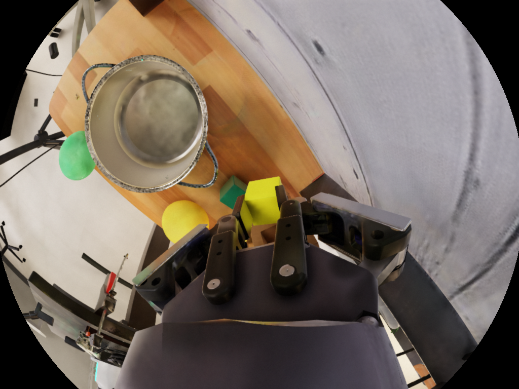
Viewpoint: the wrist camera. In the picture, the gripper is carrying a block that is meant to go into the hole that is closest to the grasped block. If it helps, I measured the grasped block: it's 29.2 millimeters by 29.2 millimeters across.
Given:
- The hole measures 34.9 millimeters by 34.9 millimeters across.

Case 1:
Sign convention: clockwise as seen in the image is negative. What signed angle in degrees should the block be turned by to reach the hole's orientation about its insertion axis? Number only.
18
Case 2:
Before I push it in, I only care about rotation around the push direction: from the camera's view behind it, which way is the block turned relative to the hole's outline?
Clockwise
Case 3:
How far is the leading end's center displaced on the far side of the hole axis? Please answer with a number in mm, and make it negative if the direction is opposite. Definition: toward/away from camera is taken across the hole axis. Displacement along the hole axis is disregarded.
14.4
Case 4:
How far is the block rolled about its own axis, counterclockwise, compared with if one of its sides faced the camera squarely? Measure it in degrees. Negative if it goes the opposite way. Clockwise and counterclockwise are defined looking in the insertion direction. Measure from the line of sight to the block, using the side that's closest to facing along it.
-16
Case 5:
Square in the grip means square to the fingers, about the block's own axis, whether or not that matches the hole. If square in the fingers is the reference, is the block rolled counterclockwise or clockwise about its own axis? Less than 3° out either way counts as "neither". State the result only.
clockwise
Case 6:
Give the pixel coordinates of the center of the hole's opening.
(280, 236)
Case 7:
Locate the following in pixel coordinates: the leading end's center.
(270, 213)
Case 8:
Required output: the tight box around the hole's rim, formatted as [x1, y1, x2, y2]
[260, 217, 304, 257]
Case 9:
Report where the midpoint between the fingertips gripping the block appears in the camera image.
(263, 202)
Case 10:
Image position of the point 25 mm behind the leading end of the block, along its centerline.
(263, 191)
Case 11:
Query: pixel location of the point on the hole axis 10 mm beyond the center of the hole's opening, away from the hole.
(277, 229)
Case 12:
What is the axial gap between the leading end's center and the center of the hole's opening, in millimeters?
18.5 mm
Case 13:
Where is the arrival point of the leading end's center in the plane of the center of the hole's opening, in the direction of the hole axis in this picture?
(277, 226)
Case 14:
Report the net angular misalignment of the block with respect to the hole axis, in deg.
7°
